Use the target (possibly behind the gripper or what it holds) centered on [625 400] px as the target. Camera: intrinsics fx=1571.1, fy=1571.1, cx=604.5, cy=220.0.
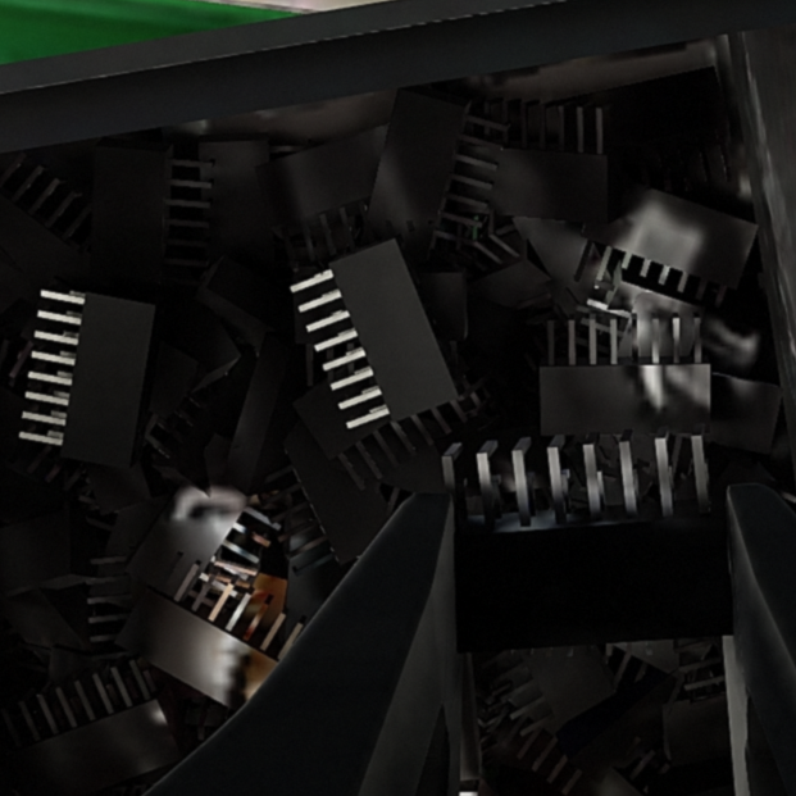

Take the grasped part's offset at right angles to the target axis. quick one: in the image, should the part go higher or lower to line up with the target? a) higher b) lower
b
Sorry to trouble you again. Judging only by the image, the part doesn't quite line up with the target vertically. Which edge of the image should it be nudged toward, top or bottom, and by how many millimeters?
Bottom, 8.8 mm
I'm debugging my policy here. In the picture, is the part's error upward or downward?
Upward
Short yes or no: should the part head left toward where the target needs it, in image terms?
No
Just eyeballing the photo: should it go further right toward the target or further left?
It should go further right.
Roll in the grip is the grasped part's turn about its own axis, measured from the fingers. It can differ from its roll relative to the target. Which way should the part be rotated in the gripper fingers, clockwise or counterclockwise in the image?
Clockwise
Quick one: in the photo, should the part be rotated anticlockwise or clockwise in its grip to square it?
It should be rotated clockwise in its grip.
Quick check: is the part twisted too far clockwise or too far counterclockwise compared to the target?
counterclockwise
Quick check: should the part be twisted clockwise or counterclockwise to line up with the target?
clockwise
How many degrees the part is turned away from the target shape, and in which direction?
5° counterclockwise
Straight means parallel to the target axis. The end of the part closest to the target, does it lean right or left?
It leans right.
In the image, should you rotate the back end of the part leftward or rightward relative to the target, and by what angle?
Rightward, 6°
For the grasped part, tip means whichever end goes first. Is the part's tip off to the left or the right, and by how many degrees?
The right, 6°
